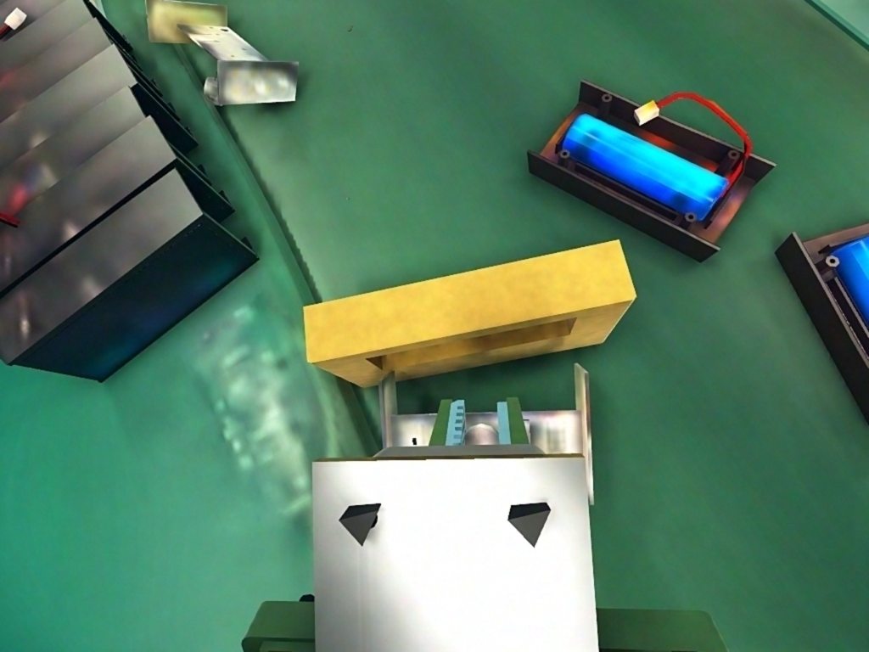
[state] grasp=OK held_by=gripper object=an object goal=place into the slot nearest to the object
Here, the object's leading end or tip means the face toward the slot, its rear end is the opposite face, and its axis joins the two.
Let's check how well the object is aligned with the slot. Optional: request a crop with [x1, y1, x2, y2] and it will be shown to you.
[250, 160, 690, 600]
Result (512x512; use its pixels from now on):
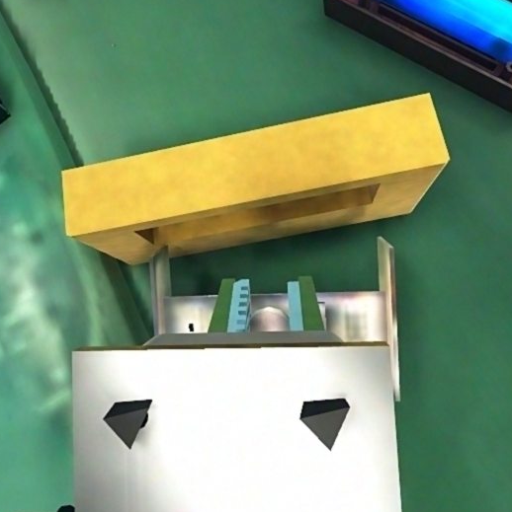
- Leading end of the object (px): x=268, y=246
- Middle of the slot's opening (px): x=257, y=217
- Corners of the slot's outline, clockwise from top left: x=133, y=231, x=380, y=183, x=371, y=203, x=154, y=245
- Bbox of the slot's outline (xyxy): [133, 183, 380, 245]
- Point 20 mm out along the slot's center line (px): x=269, y=282
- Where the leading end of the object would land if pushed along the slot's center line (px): x=263, y=218
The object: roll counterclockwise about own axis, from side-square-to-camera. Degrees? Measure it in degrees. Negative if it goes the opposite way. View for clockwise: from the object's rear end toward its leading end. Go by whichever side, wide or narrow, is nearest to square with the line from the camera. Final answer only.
3
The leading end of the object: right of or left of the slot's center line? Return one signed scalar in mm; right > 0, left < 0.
1.7
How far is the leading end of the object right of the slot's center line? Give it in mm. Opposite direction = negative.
1.7
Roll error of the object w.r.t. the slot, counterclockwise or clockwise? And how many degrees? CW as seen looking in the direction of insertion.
0°
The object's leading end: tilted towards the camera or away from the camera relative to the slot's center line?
Towards
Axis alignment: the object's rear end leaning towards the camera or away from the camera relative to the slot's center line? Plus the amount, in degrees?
Away, 21°
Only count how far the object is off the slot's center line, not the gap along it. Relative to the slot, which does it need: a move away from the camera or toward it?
toward
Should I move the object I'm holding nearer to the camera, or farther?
I should move it nearer.
